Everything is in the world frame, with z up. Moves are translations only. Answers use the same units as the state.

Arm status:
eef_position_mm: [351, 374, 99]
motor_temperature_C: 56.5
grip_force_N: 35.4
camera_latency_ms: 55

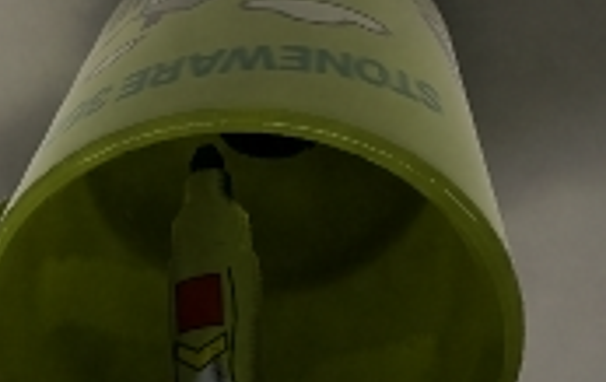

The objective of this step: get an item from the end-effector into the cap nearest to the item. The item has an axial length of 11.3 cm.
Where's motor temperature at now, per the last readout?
56.5 C
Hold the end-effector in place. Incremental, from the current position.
[0, 0, 0]
